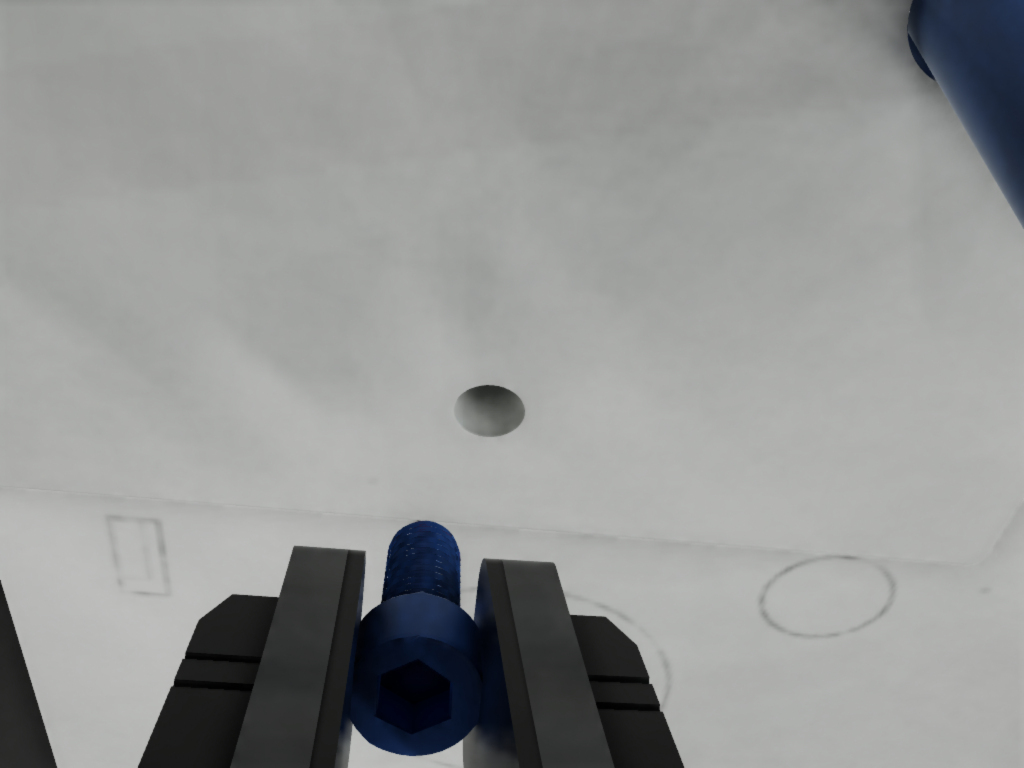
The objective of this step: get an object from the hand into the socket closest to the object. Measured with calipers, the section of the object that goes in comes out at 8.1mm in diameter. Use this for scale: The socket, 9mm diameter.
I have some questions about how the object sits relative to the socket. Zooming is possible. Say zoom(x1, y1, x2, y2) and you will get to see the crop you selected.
zoom(200, 218, 750, 768)
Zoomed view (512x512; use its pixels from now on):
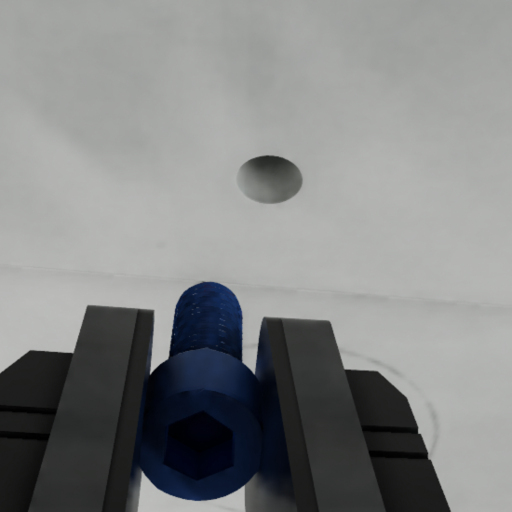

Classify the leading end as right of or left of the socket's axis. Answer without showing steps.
left

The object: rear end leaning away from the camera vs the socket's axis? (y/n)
no

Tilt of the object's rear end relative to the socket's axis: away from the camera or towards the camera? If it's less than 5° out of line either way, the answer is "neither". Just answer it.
towards

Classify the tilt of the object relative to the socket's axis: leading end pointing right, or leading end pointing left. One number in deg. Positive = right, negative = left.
-1.2

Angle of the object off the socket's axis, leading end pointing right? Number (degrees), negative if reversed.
-1.2

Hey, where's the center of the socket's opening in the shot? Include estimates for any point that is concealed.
(269, 180)

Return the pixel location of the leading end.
(208, 312)

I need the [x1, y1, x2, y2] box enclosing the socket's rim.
[236, 156, 301, 203]

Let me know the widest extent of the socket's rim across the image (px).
65 px

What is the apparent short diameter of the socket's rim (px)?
47 px

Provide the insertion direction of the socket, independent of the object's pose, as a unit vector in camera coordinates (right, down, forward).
[0.01, -0.67, 0.74]

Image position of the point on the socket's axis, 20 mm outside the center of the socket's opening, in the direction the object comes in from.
(265, 291)

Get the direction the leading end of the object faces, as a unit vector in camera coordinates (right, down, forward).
[-0.04, -0.31, 0.95]

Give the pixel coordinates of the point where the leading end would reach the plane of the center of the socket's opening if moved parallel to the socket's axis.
(219, 178)

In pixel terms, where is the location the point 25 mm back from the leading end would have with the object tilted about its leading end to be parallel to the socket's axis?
(193, 501)

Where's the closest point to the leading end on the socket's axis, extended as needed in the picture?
(264, 314)
